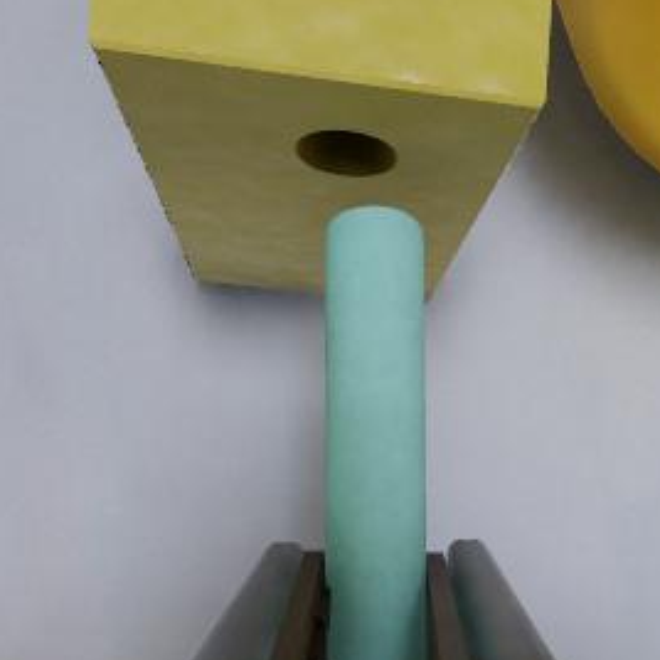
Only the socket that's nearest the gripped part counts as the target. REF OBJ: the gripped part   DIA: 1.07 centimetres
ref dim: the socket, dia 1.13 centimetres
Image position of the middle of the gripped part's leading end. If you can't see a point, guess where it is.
(374, 233)

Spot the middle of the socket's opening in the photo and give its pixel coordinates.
(346, 154)

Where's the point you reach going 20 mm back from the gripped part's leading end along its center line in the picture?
(375, 405)

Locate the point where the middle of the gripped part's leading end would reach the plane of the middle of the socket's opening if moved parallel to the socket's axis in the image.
(379, 150)

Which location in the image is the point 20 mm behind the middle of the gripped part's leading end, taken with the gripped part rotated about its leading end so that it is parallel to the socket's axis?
(363, 416)

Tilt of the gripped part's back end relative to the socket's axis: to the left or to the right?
right

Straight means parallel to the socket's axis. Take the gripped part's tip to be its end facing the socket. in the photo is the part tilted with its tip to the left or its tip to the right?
left

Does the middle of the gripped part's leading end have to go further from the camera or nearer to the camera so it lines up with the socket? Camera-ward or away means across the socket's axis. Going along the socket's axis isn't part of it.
further

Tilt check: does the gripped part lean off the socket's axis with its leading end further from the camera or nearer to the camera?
further

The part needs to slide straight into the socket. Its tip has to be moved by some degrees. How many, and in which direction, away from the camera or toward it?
13.3 degrees, toward the camera.

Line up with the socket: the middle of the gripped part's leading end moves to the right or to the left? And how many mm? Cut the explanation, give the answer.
4 mm left
